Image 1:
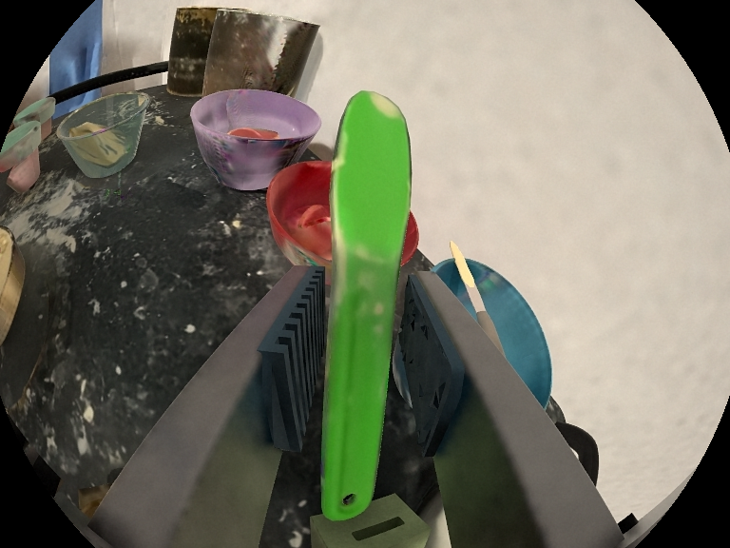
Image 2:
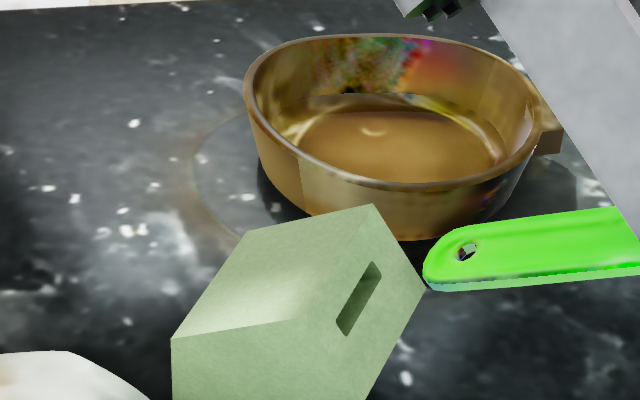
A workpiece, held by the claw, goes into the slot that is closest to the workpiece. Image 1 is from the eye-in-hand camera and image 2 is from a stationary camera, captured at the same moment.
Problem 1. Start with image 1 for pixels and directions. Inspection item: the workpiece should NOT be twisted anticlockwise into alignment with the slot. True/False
True
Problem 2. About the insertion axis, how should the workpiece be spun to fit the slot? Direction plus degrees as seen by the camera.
CW 5°
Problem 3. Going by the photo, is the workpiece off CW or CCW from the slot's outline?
It's off 5° CCW.
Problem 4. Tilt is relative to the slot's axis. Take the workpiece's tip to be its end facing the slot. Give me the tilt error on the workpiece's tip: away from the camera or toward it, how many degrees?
Toward the camera, 3°
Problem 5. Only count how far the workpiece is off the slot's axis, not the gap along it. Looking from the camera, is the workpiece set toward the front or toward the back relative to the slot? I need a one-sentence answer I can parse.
It is set toward the front.
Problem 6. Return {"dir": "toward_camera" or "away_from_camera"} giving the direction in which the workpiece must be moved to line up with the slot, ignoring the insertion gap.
{"dir": "away_from_camera"}
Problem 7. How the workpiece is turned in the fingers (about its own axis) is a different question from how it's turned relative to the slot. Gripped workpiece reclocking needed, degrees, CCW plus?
-33°
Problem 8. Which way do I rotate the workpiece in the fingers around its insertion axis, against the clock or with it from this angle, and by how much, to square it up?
With the clock, 33°
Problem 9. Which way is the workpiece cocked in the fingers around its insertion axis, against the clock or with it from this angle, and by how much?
Against the clock, 33°
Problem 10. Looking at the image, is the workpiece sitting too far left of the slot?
Yes
